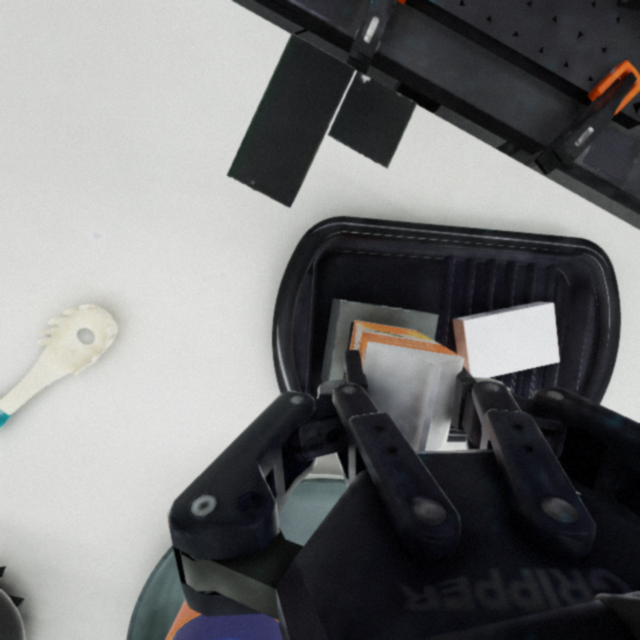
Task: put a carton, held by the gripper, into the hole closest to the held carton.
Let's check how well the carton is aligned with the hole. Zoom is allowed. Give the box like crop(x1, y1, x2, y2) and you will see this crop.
crop(270, 220, 510, 460)
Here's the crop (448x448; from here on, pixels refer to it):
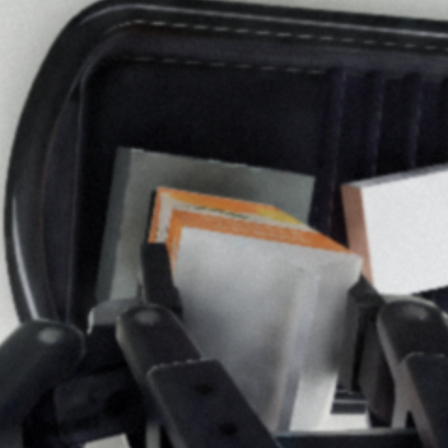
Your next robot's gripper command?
Tilt the carton's rear end 8° right, pivoting on its leading end. Shift the carton 2.4 mm toward the bottom of the picture. Then guide it straight in.
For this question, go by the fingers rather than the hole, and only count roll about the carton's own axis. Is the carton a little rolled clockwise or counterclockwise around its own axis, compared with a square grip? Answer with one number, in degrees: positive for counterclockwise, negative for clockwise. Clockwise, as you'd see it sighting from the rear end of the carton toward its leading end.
-11
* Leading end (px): (205, 249)
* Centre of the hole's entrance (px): (199, 251)
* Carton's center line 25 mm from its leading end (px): (218, 266)
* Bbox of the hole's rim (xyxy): [135, 190, 263, 311]
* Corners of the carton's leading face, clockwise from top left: (157, 186), (273, 205), (252, 311), (139, 292)
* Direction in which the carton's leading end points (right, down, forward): [0.03, -0.11, 0.99]
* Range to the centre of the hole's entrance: 22.8 cm
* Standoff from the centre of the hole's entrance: 8.3 mm
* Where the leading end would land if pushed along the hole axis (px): (198, 245)
